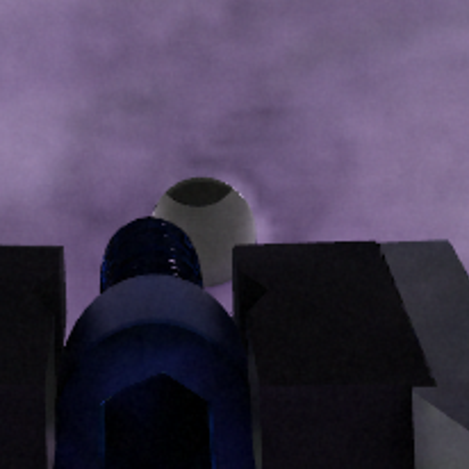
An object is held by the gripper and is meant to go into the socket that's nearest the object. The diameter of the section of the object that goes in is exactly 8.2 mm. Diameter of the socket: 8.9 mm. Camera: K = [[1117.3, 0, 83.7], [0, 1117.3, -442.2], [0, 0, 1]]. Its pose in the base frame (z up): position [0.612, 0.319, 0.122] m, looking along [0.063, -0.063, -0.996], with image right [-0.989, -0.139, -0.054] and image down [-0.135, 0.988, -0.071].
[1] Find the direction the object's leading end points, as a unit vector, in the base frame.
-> [-0.02, 0.16, -0.99]

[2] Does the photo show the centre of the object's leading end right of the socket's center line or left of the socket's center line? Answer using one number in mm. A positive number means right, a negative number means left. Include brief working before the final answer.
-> Leading end at [150, 269], socket at [203, 232]
Gap along the axis ≈ 5.1 mm
Pushed straight in, it lands at [150, 236]
Its miss has a component of 53.3 px left
Scale that way ≈ 11.51 px/mm
Offset = 53.3 / 11.51 = 4.6 mm
So: -4.6

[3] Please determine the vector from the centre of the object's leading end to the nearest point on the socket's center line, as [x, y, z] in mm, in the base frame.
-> [-4.5, -1.1, 0.0]

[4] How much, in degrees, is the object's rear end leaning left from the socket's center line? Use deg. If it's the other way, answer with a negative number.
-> -1

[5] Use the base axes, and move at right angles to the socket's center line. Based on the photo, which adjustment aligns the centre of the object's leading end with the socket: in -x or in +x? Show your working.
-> Move right ≈ 4.6 mm, along [-0.98, -0.19, 0.00]
Move away from the camera ≈ -0.2 mm, along [-0.19, 0.98, 0.00]
x: 4.6 × -0.98 + -0.2 × -0.19 = -4.5 mm
So: -x

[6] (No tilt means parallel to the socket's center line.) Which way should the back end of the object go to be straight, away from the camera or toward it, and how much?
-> Away from the camera, 9 degrees.

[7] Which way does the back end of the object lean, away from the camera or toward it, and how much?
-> Toward the camera, 9 degrees.

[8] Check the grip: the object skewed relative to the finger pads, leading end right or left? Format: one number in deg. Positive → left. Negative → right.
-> 0

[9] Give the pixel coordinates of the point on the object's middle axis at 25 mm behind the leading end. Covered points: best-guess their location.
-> [154, 427]

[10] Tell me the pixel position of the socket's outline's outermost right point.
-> [255, 231]

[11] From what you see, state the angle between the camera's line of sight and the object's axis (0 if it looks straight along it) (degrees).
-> 19 degrees
